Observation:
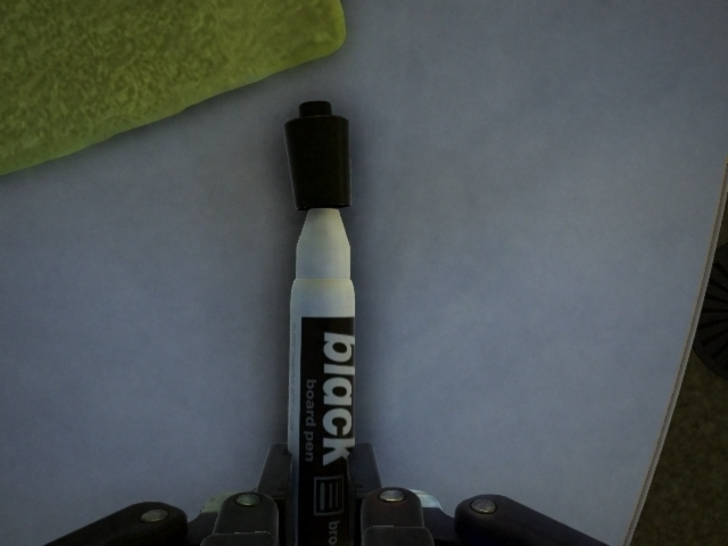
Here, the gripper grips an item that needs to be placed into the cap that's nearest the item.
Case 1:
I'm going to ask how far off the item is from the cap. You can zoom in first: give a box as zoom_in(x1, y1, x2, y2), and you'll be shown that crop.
zoom_in(230, 120, 440, 330)
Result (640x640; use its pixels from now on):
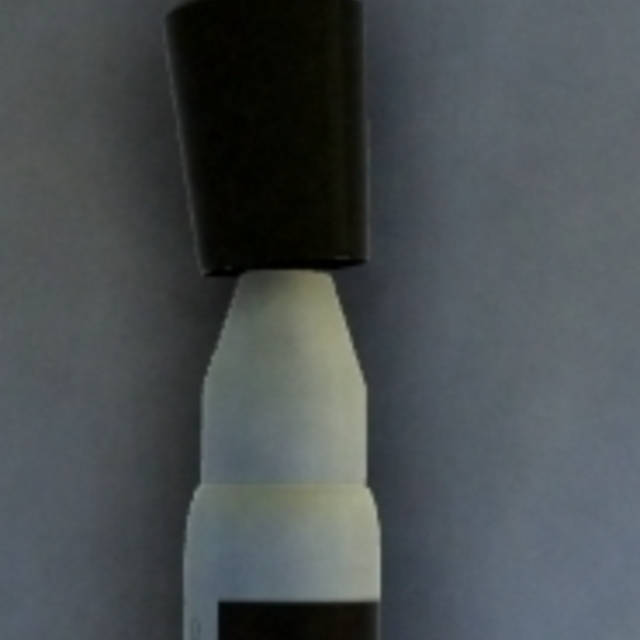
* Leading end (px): (286, 276)
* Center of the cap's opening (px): (284, 265)
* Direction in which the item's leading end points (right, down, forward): [0.01, -1.00, 0.04]
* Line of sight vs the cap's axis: 85.3 degrees
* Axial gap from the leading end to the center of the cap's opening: 1.1 mm
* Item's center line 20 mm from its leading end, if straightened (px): (304, 500)
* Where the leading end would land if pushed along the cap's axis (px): (284, 264)
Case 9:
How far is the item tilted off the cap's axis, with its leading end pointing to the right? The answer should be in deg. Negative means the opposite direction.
5.4
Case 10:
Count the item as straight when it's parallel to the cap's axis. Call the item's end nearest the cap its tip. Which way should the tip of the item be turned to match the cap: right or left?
Left
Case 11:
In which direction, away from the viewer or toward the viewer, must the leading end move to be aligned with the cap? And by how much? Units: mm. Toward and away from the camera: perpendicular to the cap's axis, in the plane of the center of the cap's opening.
Hard to tell from this view: probably between 7.0 mm toward and 9.0 mm away. I'd look again from closer, or from another side.
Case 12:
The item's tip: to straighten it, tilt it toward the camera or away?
Toward, by 3.7°.
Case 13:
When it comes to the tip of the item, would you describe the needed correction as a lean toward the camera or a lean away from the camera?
Toward
